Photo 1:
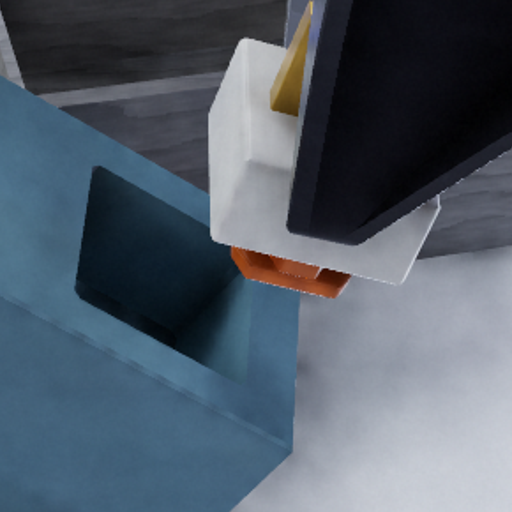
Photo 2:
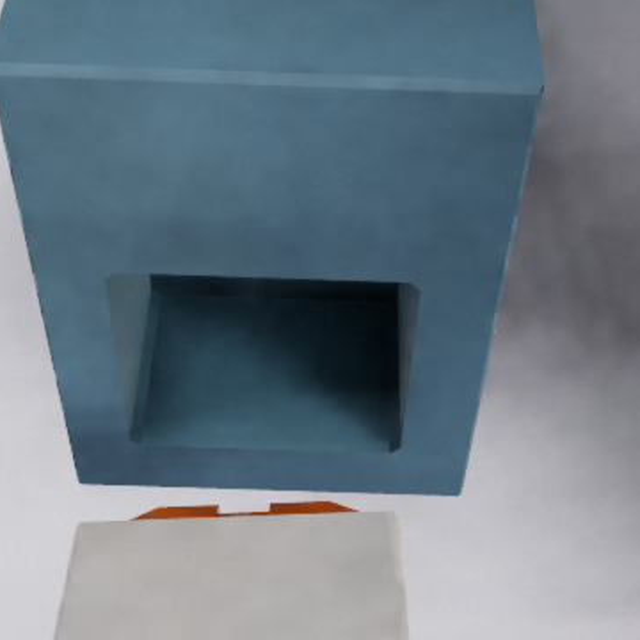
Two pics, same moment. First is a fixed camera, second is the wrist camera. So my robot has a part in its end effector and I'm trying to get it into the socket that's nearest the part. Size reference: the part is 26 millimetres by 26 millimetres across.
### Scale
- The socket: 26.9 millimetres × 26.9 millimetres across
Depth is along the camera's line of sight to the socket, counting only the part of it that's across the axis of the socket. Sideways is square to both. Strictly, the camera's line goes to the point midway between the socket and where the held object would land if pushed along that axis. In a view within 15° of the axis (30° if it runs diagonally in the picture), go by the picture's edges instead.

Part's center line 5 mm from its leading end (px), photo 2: (248, 608)
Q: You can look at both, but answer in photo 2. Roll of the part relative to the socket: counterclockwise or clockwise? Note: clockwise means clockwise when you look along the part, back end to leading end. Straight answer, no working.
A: Counterclockwise
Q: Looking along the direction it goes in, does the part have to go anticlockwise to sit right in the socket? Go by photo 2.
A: No
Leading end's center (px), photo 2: (250, 565)
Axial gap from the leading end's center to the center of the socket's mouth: 15 mm
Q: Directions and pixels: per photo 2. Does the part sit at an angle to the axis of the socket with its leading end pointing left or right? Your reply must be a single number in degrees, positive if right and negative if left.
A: -1
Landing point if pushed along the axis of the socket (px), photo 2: (260, 421)
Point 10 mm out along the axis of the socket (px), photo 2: (257, 465)
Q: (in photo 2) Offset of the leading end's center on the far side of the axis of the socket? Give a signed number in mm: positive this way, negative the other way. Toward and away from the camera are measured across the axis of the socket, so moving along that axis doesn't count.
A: +8
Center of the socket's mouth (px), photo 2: (264, 370)
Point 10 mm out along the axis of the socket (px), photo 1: (211, 228)
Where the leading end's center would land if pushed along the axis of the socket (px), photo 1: (220, 304)
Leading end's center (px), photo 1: (285, 236)
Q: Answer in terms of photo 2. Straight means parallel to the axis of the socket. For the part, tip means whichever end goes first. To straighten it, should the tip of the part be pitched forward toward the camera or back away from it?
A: The tip should be pitched forward toward the camera.
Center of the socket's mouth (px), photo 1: (168, 273)
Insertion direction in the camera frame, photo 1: [-0.60, 0.62, 0.50]
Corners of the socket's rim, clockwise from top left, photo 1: (93, 161), (255, 252), (245, 388), (73, 295)
